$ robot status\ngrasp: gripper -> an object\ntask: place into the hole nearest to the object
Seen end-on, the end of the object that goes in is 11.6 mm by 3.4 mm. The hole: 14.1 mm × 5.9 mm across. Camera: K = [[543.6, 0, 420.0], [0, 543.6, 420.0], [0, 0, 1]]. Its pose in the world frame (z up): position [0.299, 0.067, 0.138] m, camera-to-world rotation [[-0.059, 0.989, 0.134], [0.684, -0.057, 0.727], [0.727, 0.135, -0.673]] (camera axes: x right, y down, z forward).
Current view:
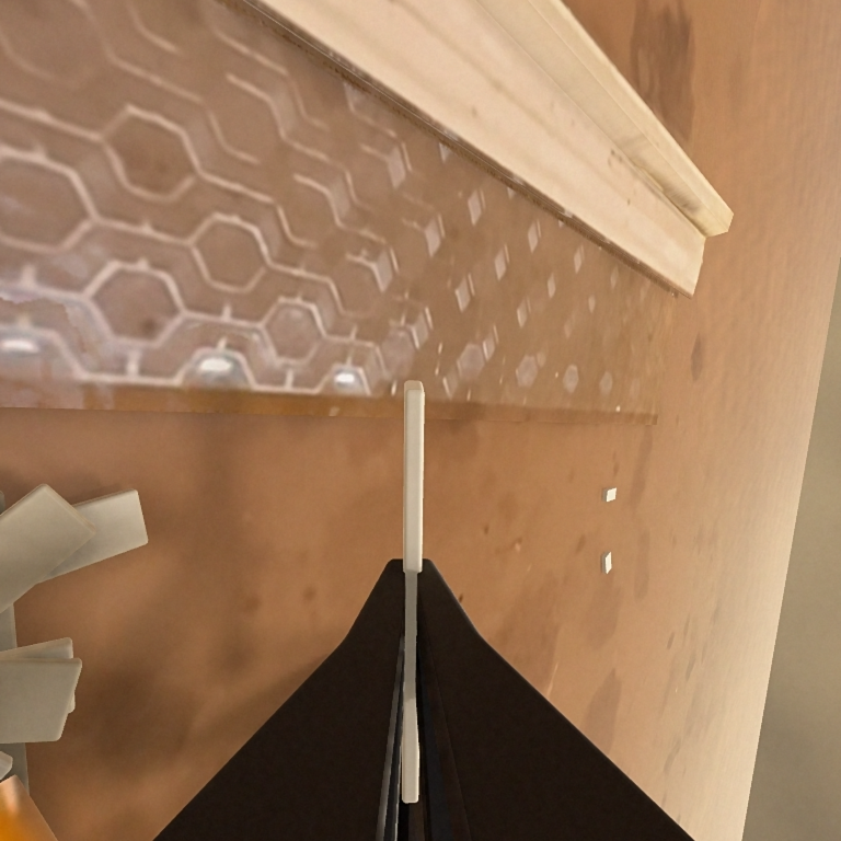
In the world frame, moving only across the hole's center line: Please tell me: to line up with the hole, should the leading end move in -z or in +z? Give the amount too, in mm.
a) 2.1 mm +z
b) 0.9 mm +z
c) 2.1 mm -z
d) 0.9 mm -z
b
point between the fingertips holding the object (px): [409, 582]
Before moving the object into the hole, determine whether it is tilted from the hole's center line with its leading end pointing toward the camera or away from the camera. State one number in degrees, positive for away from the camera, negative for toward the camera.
3
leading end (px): [409, 780]
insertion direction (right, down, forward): [-0.02, 0.98, 0.17]
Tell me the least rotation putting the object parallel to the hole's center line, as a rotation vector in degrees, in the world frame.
[0, -2, -2]
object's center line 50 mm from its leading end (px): [412, 567]
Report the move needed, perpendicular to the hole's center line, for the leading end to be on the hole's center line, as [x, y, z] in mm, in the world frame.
[0.2, -3.1, 0.9]
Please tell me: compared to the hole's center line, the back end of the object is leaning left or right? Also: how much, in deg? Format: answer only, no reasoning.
0°
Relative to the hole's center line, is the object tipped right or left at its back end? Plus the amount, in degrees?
0°
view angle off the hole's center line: 43°
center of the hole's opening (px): [401, 822]
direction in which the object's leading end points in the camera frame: [-0.01, 0.98, 0.22]
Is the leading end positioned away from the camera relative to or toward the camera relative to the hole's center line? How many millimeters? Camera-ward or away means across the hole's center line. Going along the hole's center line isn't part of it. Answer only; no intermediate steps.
away, 2.9 mm
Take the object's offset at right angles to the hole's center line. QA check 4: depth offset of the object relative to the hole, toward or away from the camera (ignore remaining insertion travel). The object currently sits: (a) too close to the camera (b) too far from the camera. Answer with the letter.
b
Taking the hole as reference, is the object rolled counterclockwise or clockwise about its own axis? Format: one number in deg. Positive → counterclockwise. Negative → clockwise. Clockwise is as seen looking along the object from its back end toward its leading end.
-10
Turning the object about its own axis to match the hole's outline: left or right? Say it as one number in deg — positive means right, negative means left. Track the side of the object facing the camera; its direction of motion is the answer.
10
